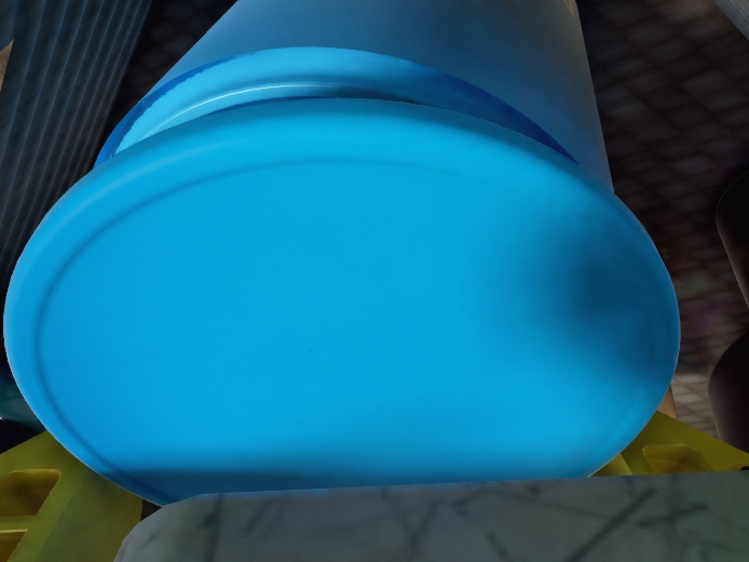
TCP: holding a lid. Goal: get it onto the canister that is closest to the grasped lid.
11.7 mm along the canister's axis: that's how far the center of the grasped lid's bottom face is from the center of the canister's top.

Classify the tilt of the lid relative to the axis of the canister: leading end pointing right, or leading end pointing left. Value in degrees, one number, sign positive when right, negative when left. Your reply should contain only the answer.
-9.8
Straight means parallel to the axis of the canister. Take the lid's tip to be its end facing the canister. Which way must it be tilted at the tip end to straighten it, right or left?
right
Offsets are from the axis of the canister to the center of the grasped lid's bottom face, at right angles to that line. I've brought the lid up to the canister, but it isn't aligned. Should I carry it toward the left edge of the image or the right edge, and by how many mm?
The left edge, 4 mm
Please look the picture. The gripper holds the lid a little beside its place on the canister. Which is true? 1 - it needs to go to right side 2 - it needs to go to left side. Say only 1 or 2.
2
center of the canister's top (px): [349, 328]
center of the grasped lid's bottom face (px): [357, 384]
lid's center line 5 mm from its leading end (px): [356, 409]
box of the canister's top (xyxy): [96, 80, 611, 464]
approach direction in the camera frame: [0.12, -0.70, 0.71]
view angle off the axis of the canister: 47.9 degrees
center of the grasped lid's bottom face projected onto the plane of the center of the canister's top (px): [369, 333]
